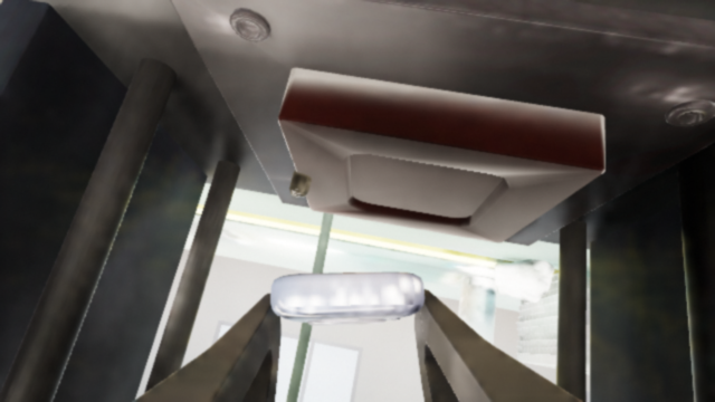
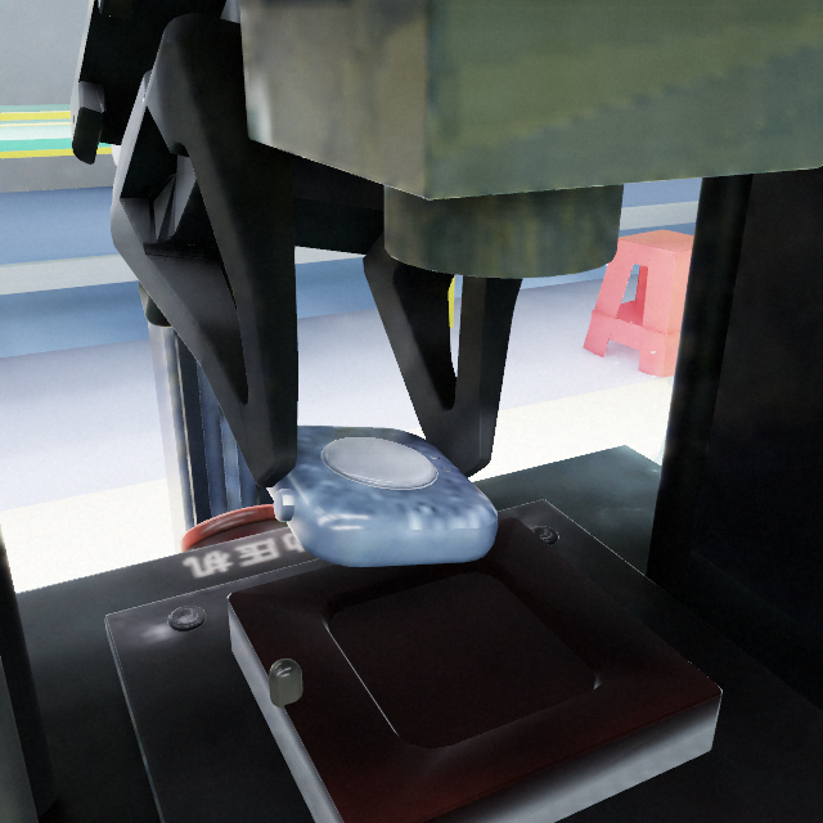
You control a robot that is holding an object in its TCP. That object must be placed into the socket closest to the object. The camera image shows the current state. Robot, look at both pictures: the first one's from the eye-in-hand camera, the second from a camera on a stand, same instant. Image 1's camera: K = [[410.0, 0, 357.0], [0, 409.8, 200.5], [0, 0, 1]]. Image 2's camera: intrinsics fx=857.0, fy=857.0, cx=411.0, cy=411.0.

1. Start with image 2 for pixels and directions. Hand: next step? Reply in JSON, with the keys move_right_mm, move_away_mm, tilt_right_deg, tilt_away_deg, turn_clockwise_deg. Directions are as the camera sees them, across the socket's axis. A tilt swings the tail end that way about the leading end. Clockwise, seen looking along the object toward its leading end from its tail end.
{"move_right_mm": 18.3, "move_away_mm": 1.8, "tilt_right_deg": -11, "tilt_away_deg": -5, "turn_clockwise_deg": 0}
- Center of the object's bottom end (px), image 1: (346, 282)
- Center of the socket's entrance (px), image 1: (416, 196)
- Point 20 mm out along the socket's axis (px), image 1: (408, 256)
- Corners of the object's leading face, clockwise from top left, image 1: (267, 272), (428, 270), (400, 289), (287, 291)
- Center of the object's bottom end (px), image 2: (369, 510)
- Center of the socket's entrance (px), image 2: (456, 638)
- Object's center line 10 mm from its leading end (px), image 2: (378, 464)
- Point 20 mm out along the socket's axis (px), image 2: (459, 559)
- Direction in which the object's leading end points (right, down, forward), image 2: [-0.20, 0.93, 0.32]
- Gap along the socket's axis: 32.3 mm
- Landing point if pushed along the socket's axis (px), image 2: (371, 642)
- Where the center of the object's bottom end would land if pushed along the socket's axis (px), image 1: (365, 180)
